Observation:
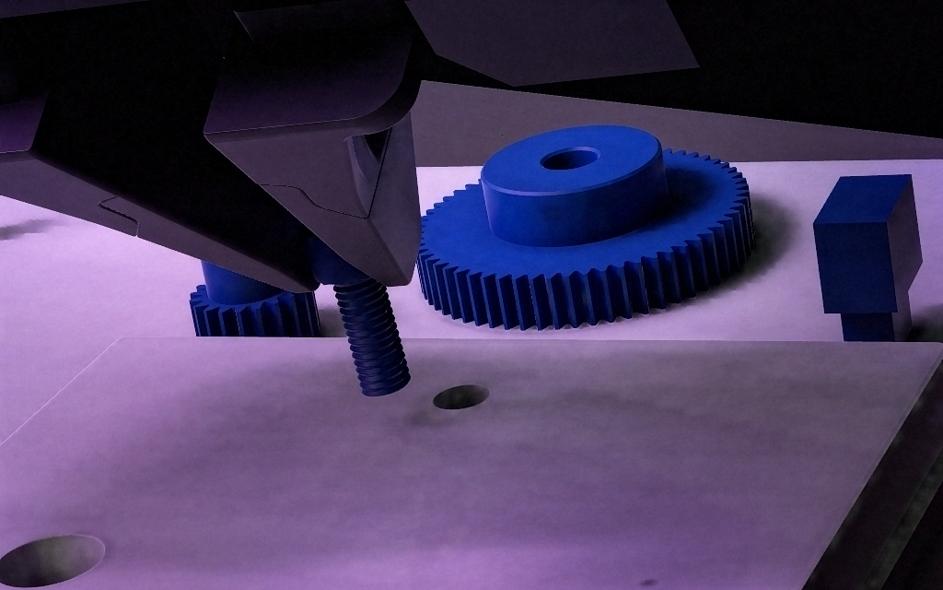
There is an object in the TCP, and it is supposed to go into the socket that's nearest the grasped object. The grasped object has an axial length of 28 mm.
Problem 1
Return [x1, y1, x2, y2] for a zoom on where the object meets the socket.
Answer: [240, 260, 530, 550]
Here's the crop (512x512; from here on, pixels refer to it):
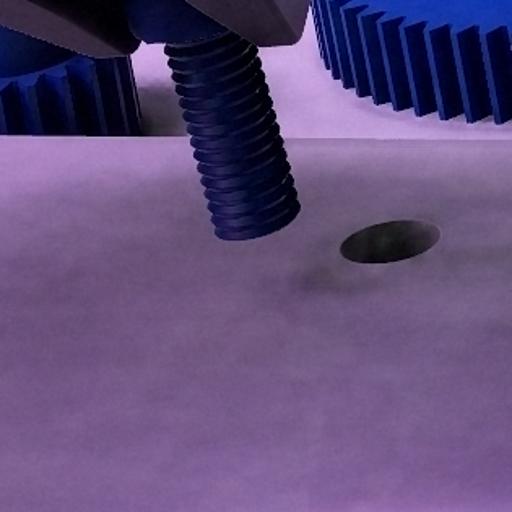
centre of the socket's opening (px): (390, 240)
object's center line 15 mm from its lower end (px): (216, 69)
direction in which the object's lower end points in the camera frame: [0.23, 0.91, 0.34]
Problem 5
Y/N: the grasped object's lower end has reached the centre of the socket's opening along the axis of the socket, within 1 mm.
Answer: no
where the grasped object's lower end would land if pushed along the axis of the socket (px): (268, 278)
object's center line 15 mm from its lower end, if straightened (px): (228, 68)
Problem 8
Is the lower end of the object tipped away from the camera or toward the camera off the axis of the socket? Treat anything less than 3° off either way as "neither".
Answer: neither
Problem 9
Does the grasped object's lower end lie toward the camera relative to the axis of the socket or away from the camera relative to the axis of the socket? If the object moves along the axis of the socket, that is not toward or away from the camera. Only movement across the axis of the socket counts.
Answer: toward
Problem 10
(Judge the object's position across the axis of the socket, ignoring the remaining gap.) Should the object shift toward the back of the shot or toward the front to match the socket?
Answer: Toward the back
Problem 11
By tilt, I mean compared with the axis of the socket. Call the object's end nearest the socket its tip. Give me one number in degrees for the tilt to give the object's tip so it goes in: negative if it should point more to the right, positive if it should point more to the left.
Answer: +4°
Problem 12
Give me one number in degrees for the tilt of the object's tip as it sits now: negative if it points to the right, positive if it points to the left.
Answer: -4°
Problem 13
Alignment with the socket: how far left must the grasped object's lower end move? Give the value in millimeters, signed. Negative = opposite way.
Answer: -11.4
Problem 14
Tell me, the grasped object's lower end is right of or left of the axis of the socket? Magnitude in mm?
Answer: 11.4 mm left
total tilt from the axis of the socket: 4°
